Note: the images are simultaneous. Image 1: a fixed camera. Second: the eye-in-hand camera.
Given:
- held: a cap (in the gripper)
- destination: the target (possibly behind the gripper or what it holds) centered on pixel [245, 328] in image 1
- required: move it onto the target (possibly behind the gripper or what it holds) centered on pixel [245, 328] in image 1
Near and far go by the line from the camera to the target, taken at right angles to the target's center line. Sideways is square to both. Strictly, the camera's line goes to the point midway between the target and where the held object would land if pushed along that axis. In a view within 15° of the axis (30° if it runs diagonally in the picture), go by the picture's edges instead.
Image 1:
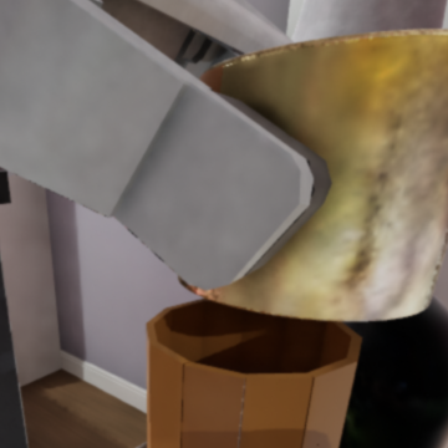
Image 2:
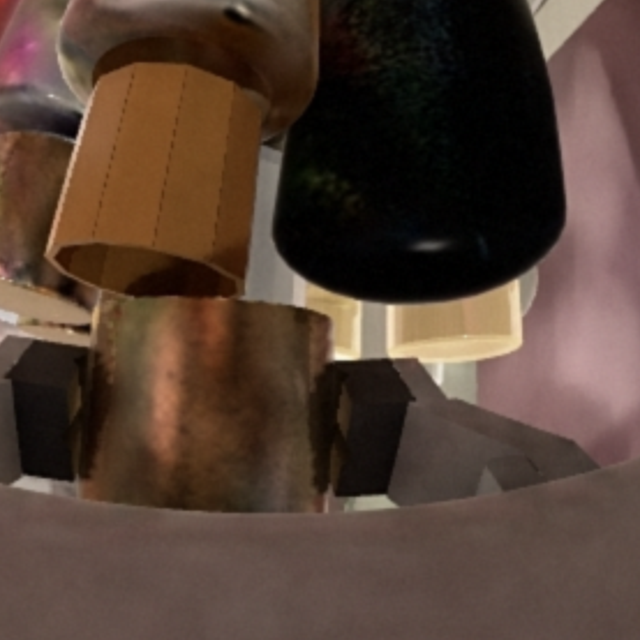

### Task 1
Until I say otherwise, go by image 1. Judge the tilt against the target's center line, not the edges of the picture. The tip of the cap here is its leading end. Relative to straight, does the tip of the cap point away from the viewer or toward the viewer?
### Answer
toward
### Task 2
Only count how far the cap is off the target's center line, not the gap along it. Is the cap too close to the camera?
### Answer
No.
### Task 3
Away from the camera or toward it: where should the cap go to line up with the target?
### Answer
Toward it
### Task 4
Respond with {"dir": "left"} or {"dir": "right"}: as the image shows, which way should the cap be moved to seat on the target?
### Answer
{"dir": "left"}
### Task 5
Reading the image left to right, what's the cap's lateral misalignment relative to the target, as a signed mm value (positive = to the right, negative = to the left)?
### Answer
+6.3 mm
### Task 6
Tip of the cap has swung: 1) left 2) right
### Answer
1
